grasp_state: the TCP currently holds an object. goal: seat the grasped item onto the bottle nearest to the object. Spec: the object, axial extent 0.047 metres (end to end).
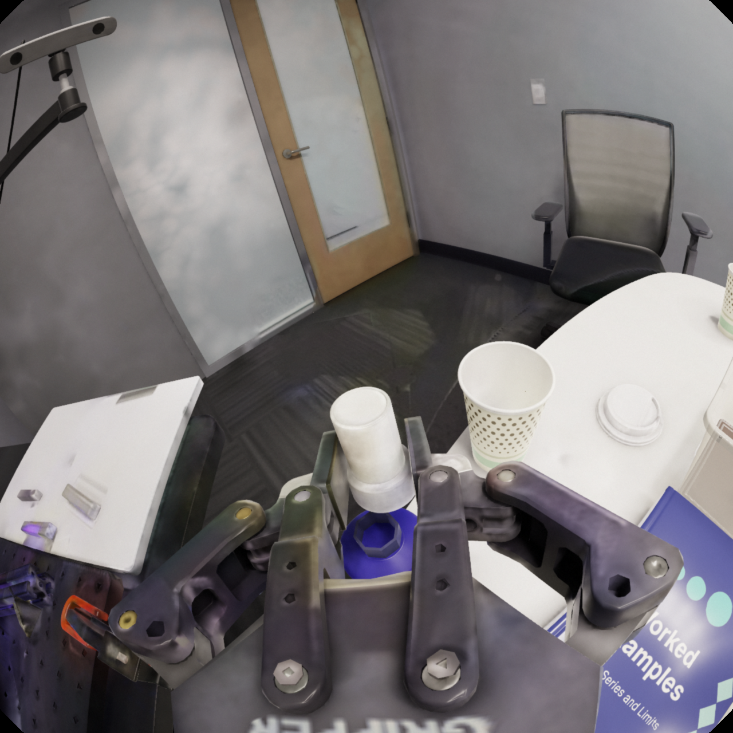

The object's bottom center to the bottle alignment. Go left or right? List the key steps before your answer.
Bottom at [385, 485], bottle at [375, 530]
Gap along the axis ≈ 30.8 mm
Pushed straight on, it lands at [395, 515]
Its miss has a component of 24.3 px right
Scale that way ≈ 2.01 px/mm
Offset = 24.3 / 2.01 = 12.1 mm
=> left

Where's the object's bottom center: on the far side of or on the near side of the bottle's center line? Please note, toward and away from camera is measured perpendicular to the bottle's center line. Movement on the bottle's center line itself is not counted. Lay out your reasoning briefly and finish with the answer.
Bottom at [385, 485], bottle at [375, 530]
Gap along the axis ≈ 30.8 mm
Pushed straight on, it lands at [395, 515]
Its miss has a component of 6.1 px to the far side
Scale that way ≈ 1.75 px/mm
Offset = 6.1 / 1.75 = 3.5 mm
=> far side

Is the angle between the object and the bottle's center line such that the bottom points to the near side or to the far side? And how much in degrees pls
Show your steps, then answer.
Bottom at [385, 485]
30 mm back along its center line: [370, 439]
If it were straight, that would be at [370, 444]
The difference has a component of 4.8 px to the far side
At about 2.07 px/mm, that's 4.8 / 2.07 = 2.3 mm
Its upper end leans asin(2.3 / 30) = 4° that way, so its bottom points to the near side
=> near side, 4°
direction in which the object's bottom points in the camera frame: [0.22, 0.81, 0.55]
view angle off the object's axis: 37°
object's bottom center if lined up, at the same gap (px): [361, 502]
